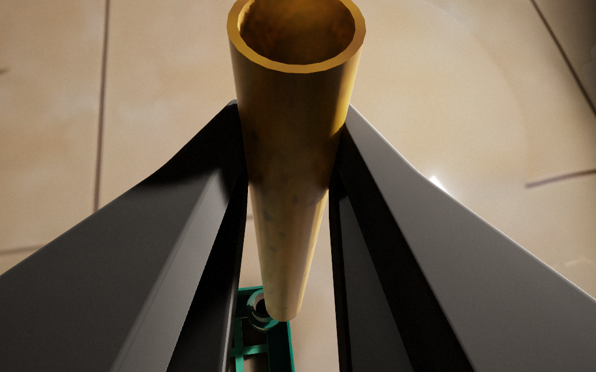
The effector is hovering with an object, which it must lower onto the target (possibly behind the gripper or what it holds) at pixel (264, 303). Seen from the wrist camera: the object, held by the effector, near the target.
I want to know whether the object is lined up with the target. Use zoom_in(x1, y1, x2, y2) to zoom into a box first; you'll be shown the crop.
zoom_in(230, 240, 330, 340)
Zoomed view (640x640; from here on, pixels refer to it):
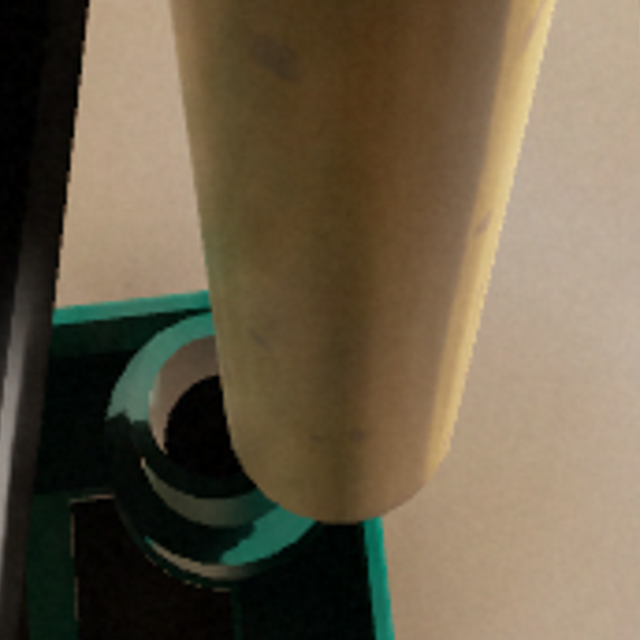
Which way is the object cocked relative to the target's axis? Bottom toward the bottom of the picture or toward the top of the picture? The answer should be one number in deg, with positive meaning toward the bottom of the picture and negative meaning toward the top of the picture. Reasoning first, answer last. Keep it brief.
Bottom at [341, 403]
50 mm back along its center line: [349, 238]
If it were straight, that would be at [349, 305]
The difference has a component of 67.6 px toward the top of the picture
At about 15.16 px/mm, that's 67.6 / 15.16 = 4.5 mm
Its back end leans asin(4.5 / 50) = 5° that way, so its bottom points toward the bottom of the picture
=> +5
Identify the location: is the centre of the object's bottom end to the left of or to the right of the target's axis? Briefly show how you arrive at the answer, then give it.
Bottom at [341, 403], target at [217, 405]
Gap along the axis ≈ 4.5 mm
Pushed straight on, it lands at [340, 410]
Its miss has a component of 123.1 px right
Scale that way ≈ 11.55 px/mm
Offset = 123.1 / 11.55 = 10.7 mm
=> Right
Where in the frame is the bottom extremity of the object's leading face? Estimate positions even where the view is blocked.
[339, 524]
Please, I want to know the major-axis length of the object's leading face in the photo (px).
236
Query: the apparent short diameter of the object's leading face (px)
229
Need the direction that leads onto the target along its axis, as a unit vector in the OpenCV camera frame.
[-0.05, 0.41, 0.91]
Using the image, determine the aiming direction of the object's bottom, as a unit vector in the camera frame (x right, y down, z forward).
[-0.04, 0.49, 0.87]
